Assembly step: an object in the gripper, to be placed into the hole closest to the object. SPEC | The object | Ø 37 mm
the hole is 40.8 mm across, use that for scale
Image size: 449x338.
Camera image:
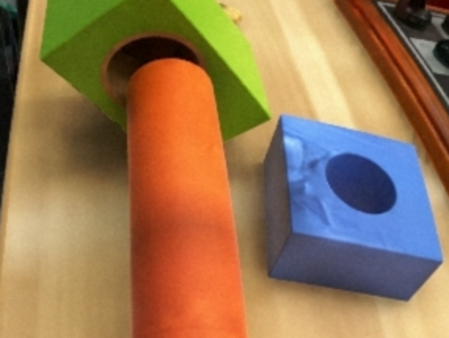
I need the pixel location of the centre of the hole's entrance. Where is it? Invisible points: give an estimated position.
(154, 75)
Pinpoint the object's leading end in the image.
(169, 91)
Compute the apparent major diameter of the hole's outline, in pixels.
95 px
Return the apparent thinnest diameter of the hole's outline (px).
74 px
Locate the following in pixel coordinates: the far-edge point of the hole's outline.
(158, 110)
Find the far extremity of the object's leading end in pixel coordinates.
(172, 122)
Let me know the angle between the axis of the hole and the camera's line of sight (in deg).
38 degrees
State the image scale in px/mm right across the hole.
2.3
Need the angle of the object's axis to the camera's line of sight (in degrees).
41 degrees
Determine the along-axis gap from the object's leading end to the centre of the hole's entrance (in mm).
6 mm
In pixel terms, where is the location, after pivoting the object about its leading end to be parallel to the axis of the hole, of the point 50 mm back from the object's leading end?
(179, 177)
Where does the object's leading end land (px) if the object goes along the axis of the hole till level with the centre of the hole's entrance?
(168, 83)
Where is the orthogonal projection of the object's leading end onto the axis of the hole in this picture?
(155, 83)
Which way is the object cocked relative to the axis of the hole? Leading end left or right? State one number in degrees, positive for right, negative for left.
1
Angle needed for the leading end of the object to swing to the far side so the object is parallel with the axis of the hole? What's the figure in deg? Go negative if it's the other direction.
1
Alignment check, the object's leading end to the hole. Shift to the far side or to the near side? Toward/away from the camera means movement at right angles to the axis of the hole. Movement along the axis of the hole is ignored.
near side
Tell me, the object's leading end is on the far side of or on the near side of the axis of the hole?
far side
